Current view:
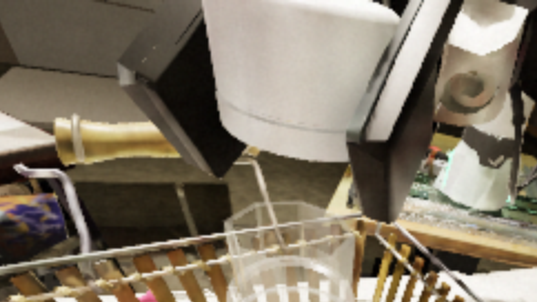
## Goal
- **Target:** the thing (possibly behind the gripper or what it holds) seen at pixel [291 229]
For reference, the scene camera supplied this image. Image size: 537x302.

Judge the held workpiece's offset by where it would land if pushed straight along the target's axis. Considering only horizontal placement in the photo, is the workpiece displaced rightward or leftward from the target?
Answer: It's displaced rightward.
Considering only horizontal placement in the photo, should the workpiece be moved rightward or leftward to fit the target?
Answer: It should be moved leftward.
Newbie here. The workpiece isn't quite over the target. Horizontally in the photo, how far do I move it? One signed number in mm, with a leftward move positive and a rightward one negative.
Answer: +4.2 mm
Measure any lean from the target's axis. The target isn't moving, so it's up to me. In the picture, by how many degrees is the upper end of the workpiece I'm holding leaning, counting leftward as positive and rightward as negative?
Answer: 2°
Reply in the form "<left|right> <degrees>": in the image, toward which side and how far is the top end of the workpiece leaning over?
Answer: left 2
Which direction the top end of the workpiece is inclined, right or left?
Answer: It is inclined to the left.
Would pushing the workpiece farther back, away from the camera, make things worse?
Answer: Yes
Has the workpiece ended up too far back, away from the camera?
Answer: Yes
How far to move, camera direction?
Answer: 5.4 mm toward the camera.
